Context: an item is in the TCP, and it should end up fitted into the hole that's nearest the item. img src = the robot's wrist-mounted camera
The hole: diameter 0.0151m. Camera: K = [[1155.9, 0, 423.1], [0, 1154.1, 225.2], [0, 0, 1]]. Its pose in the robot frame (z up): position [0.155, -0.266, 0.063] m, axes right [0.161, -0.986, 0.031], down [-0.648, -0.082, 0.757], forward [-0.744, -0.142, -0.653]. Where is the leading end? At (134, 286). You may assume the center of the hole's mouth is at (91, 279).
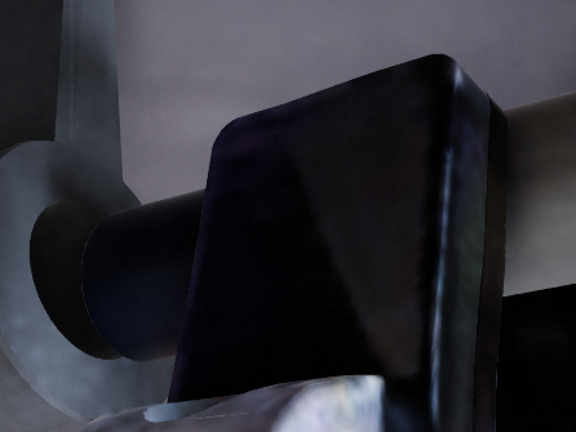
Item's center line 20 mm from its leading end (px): (316, 245)
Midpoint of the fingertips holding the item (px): (425, 184)
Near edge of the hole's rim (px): (39, 299)
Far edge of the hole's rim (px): (136, 261)
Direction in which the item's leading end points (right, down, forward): [-0.88, 0.20, 0.44]
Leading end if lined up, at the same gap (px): (107, 272)
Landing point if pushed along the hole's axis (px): (118, 293)

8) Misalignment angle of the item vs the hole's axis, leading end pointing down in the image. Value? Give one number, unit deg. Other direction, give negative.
-7

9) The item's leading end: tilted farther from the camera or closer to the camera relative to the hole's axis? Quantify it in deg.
6 degrees farther

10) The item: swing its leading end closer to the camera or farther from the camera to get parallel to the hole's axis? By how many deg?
6 degrees closer

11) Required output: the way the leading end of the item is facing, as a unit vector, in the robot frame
[-0.60, 0.79, -0.17]

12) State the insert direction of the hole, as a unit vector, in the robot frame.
[-0.62, 0.78, 0.00]

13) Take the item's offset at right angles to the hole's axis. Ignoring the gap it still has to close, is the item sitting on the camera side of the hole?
No

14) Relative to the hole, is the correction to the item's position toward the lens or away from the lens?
Toward the lens

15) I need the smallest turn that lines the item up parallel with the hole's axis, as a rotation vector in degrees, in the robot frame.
[8, 6, 1]
